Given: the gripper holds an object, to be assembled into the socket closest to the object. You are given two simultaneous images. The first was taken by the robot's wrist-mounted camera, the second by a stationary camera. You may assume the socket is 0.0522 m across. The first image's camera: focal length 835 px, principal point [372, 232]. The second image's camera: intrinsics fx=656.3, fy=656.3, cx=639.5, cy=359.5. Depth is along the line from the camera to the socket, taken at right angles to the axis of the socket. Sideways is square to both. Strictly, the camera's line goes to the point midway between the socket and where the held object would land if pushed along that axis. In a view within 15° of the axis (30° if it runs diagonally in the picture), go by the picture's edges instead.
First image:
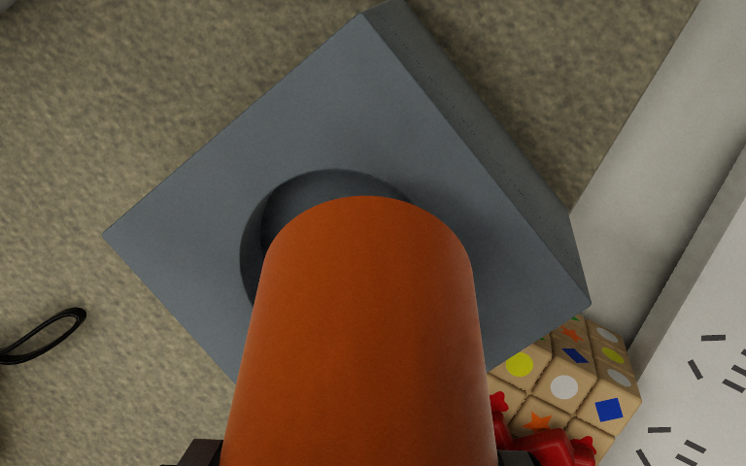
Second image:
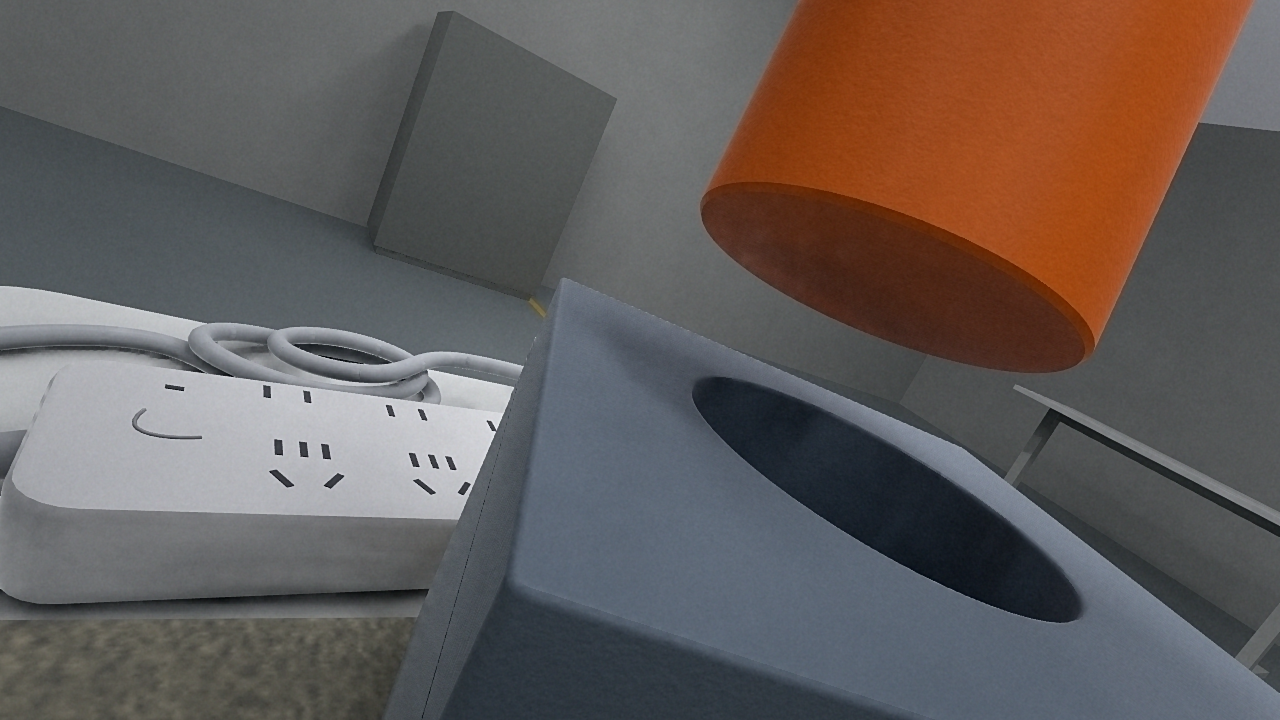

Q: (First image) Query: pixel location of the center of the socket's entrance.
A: [338, 268]
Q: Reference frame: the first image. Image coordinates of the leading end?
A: [367, 284]
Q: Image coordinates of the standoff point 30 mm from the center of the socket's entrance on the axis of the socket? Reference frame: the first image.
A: [314, 316]
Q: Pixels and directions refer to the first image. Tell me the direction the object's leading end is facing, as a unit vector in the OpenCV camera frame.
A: [0.02, -0.55, 0.84]
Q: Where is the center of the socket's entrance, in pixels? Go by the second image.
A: [872, 474]
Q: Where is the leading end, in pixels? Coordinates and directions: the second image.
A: [871, 290]
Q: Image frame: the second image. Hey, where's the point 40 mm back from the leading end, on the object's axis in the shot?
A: [1004, 11]
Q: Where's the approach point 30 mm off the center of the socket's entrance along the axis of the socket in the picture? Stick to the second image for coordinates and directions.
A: [995, 267]
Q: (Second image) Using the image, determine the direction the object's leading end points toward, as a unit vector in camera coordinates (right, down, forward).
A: [-0.44, 0.90, -0.04]
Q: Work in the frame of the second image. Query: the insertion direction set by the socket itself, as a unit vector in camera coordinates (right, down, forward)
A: [-0.41, 0.88, 0.24]
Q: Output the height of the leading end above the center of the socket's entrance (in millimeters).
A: 21.3 mm
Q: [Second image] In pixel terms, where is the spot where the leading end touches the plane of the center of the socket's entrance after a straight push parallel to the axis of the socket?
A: [792, 435]
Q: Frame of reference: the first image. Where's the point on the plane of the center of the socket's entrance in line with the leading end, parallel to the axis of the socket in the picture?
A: [379, 253]
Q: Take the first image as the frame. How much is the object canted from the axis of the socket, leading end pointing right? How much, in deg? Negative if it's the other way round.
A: -12
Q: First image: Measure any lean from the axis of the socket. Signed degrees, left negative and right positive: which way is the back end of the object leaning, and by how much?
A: +12°
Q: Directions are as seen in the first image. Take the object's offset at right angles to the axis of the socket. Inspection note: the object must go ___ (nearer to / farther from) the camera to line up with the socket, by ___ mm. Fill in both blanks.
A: Farther from, 8.6 mm
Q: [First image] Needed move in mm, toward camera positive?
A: -8.6 mm
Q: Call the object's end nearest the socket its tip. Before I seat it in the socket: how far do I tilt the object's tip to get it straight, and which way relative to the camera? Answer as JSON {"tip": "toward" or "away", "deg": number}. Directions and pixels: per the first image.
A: {"tip": "away", "deg": 11}
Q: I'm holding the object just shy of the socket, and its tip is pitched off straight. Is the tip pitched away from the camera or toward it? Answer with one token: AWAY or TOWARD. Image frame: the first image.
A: TOWARD
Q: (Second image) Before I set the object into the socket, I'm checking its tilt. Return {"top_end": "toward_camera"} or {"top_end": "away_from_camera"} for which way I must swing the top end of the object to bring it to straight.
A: {"top_end": "toward_camera"}
